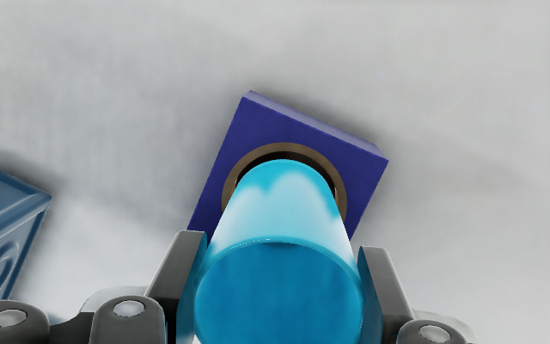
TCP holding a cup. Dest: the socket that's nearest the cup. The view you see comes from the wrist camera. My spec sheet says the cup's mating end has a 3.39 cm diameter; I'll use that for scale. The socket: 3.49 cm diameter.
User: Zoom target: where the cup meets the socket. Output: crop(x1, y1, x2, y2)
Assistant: crop(180, 64, 460, 344)
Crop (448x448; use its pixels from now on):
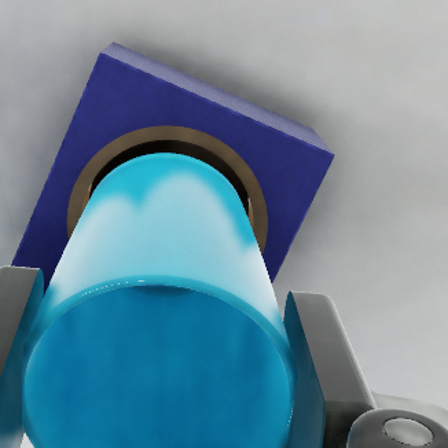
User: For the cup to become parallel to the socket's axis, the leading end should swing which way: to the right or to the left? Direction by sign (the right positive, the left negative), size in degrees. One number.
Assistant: 0
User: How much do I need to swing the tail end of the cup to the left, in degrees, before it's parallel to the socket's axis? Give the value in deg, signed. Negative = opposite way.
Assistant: 0
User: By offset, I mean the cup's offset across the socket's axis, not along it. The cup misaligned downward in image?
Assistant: No
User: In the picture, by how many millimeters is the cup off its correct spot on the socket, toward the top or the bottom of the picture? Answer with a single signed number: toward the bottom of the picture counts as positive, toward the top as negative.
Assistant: -2.3 mm
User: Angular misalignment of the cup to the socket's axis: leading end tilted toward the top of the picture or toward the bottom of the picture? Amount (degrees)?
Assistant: Up, 13 degrees
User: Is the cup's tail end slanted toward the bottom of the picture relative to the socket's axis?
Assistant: Yes
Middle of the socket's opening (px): [166, 225]
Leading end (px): [165, 224]
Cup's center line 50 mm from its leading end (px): [156, 385]
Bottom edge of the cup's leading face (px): [165, 292]
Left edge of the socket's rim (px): [80, 224]
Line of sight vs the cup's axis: 28 degrees
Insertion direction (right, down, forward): [0.04, -0.20, 0.98]
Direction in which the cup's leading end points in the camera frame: [0.04, -0.41, 0.91]
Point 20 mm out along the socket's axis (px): [164, 253]
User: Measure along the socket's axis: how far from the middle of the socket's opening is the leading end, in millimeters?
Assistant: Unclear when looking along the axis: probably 0 to 18 mm. A look from the side would settle it.
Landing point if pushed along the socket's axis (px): [166, 214]
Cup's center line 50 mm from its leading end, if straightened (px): [156, 315]
